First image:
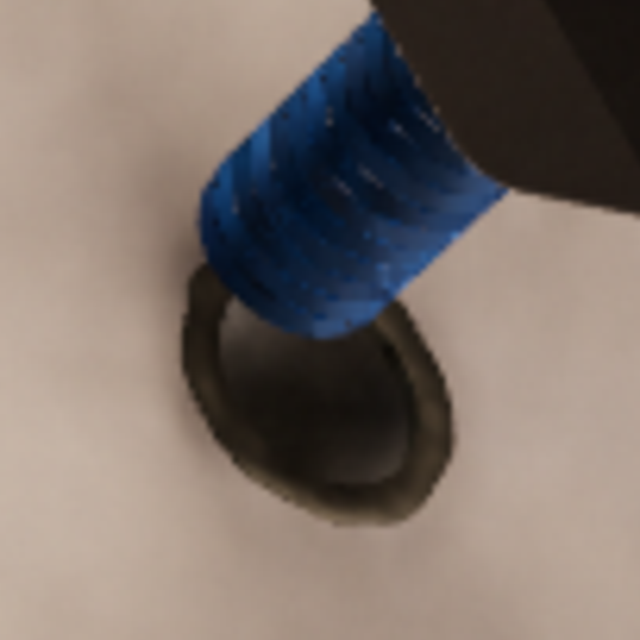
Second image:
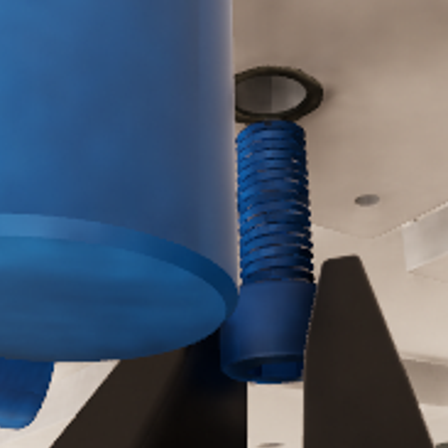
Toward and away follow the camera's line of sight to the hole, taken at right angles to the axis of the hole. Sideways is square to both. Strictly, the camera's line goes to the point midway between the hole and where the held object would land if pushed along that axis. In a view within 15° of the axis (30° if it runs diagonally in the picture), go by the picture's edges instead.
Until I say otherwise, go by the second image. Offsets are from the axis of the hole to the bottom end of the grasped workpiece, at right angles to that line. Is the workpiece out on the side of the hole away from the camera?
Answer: Yes

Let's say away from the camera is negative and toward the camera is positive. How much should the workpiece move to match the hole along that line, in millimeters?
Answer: +4.6 mm

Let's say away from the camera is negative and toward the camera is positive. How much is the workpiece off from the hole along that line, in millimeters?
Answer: -4.6 mm
